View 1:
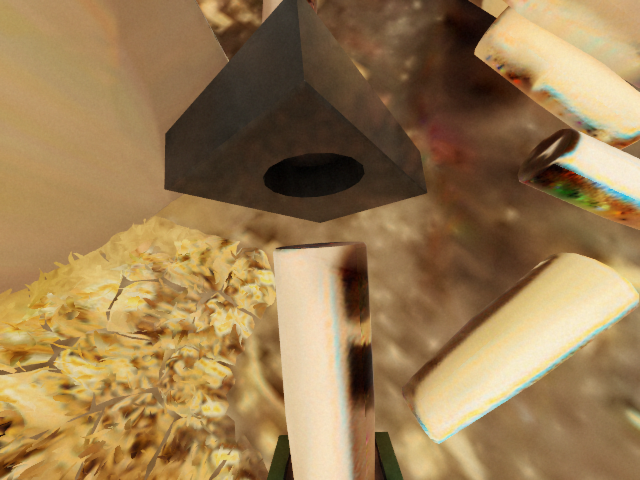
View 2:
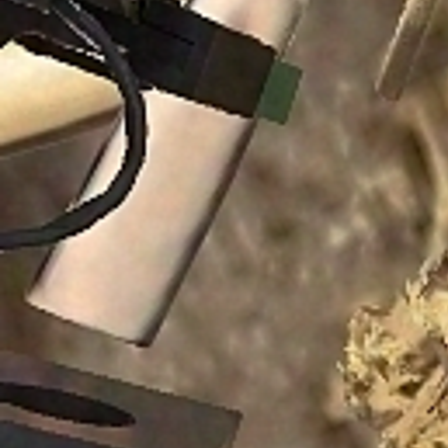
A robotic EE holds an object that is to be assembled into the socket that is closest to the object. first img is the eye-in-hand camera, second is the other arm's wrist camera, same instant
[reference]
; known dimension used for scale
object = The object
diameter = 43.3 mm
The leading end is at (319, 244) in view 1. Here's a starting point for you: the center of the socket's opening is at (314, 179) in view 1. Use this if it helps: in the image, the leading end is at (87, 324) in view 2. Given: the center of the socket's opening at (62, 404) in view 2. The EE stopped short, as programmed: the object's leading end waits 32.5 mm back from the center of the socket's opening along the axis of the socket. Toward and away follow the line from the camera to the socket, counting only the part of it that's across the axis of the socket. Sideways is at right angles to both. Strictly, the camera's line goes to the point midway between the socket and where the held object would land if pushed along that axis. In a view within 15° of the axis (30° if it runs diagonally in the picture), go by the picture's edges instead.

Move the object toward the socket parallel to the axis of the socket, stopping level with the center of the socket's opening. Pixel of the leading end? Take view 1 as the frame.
(313, 180)
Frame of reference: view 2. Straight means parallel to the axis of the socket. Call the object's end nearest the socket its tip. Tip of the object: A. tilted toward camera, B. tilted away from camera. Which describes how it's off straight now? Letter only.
A
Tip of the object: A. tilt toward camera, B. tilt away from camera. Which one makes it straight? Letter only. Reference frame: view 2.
B
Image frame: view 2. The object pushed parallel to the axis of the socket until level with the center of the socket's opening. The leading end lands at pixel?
(64, 405)
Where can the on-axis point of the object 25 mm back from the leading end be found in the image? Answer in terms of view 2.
(117, 265)
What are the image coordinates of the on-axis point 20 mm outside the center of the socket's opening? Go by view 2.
(76, 355)
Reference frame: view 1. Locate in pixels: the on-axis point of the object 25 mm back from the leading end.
(323, 297)
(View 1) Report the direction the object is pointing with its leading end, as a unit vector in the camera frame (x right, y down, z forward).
[-0.07, -1.00, -0.03]
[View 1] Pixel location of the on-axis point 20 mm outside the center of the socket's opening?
(317, 218)
